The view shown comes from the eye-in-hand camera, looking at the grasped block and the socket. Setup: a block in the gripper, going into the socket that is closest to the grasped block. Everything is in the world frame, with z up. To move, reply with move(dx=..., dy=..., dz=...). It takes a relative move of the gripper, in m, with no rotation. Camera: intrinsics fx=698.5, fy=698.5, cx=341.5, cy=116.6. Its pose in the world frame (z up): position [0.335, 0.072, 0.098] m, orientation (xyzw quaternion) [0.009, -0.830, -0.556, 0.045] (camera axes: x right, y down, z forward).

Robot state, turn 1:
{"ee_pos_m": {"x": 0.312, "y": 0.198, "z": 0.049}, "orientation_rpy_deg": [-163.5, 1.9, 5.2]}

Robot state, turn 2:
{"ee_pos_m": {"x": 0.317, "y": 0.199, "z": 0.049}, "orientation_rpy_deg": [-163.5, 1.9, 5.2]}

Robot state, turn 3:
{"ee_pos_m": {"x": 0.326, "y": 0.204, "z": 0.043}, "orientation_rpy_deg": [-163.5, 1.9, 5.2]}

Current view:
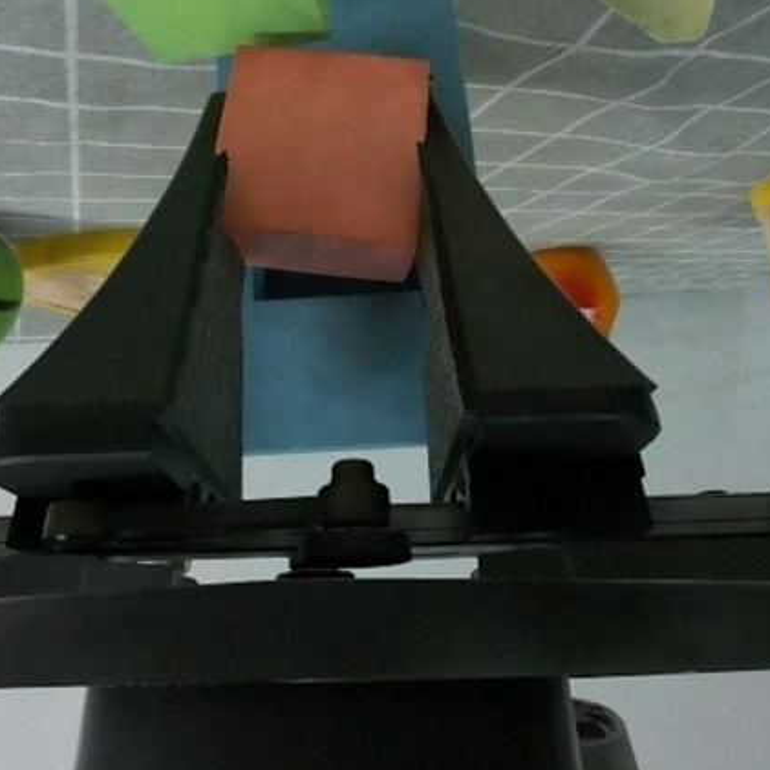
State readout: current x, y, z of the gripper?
{"x": 0.326, "y": 0.204, "z": 0.043}
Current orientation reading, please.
[-163.5, 1.9, 5.2]
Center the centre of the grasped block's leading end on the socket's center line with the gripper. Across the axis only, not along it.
move(dx=0.000, dy=0.000, dz=0.003)
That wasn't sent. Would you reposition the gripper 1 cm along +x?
move(dx=0.010, dy=0.000, dz=0.000)
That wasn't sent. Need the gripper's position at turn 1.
{"x": 0.312, "y": 0.198, "z": 0.049}
